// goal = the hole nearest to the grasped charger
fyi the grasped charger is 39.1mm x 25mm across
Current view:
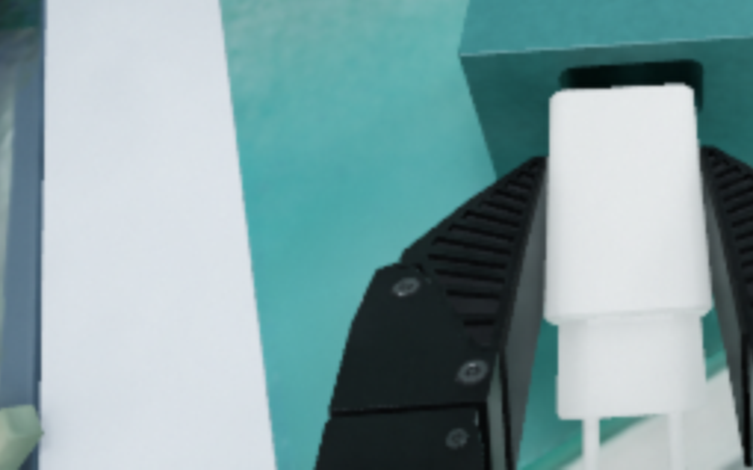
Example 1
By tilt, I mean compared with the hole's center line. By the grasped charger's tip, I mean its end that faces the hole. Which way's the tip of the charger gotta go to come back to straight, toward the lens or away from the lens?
Away

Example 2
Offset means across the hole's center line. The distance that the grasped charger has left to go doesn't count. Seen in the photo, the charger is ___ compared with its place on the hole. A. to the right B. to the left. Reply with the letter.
B

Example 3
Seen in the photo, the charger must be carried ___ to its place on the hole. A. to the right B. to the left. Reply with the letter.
A

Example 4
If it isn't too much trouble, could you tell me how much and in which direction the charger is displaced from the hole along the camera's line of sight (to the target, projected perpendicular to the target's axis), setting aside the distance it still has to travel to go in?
2.9 mm toward the camera

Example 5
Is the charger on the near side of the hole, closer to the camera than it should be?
Yes

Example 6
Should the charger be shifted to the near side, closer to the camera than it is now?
No
